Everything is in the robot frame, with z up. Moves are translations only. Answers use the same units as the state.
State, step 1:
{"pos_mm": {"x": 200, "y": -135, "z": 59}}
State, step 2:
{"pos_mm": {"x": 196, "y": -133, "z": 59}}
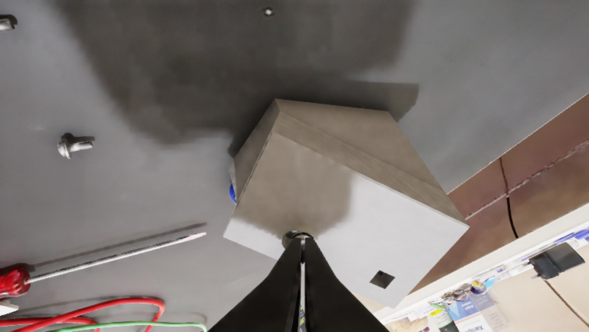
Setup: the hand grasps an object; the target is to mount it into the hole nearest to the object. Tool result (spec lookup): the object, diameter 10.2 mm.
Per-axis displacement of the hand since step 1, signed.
{"x": -4, "y": 2, "z": 0}
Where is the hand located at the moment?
{"x": 196, "y": -133, "z": 59}
